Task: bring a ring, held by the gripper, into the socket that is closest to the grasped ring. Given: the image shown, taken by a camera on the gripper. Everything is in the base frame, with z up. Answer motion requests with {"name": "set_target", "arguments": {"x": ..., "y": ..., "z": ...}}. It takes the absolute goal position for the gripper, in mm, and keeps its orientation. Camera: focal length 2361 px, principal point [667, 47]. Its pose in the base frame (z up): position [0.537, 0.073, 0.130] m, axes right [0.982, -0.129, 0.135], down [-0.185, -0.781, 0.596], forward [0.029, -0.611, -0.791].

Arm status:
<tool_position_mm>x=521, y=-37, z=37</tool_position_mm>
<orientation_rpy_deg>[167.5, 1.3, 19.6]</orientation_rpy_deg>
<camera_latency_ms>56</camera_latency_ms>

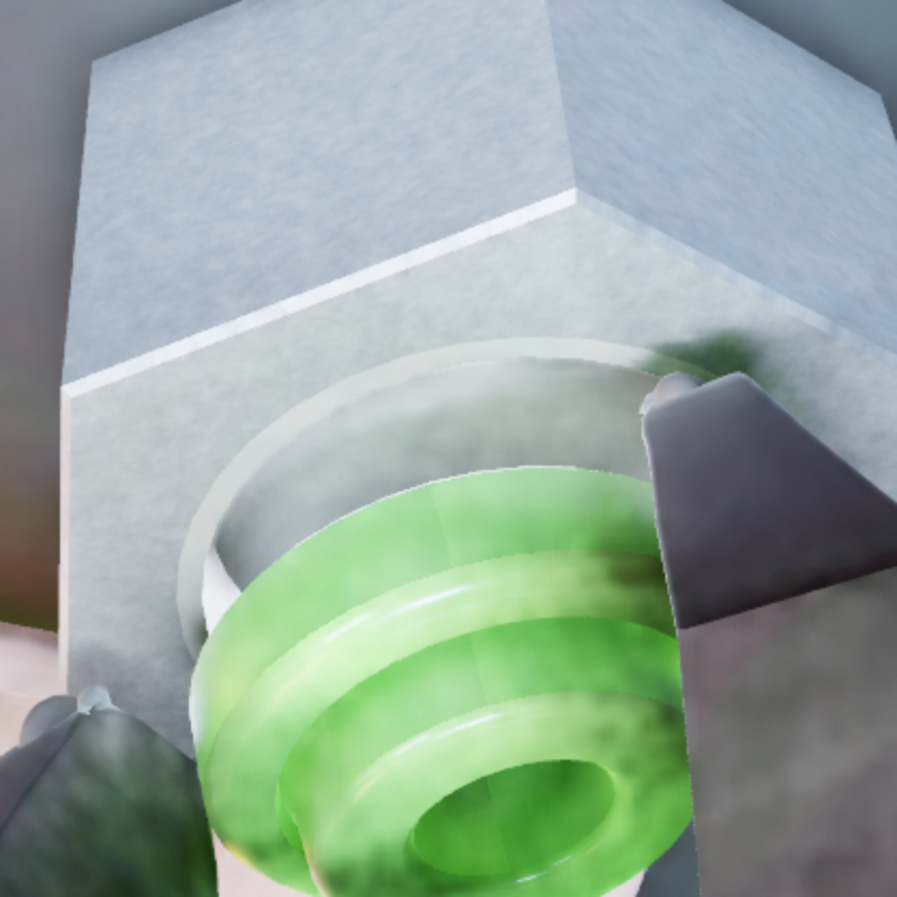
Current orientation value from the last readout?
[167.5, 1.3, 19.6]
